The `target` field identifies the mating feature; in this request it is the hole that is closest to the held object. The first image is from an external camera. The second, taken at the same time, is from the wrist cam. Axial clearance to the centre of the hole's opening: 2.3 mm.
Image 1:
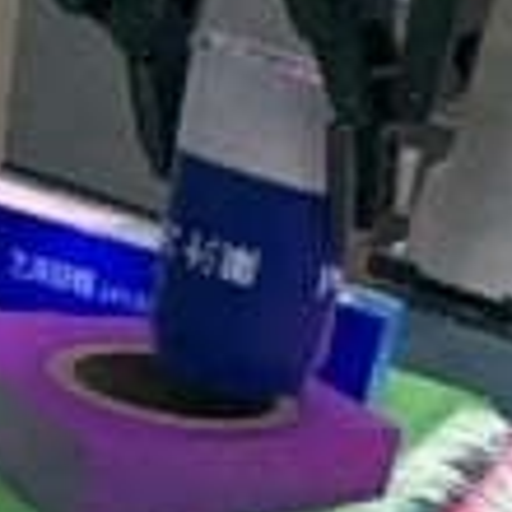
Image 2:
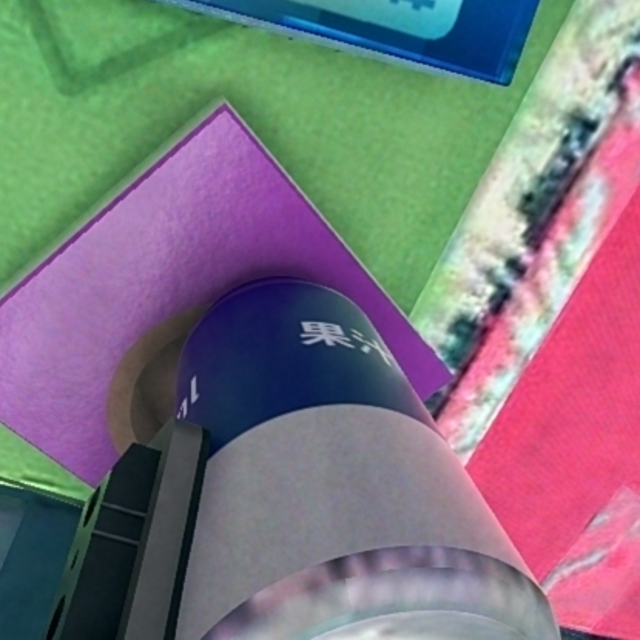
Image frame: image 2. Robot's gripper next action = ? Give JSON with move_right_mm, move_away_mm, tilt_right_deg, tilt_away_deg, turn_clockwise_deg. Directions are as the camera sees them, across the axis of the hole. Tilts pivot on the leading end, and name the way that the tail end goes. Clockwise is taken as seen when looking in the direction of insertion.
{"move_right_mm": -15.9, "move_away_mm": 17.4, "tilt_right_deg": 0, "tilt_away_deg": 0, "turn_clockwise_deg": 0}
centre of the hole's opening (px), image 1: (179, 384)
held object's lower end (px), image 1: (232, 370)
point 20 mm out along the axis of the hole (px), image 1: (190, 322)
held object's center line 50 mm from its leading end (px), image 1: (262, 222)
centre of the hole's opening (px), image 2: (230, 409)
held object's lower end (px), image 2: (276, 354)
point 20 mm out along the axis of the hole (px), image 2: (235, 453)
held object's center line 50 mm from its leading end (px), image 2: (308, 474)
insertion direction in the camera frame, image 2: [-0.16, -0.37, 0.91]
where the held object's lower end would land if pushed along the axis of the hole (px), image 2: (275, 350)
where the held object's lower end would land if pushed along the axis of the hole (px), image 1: (231, 377)
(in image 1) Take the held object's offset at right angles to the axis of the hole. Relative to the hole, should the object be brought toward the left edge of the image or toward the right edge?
It should be brought toward the left edge.
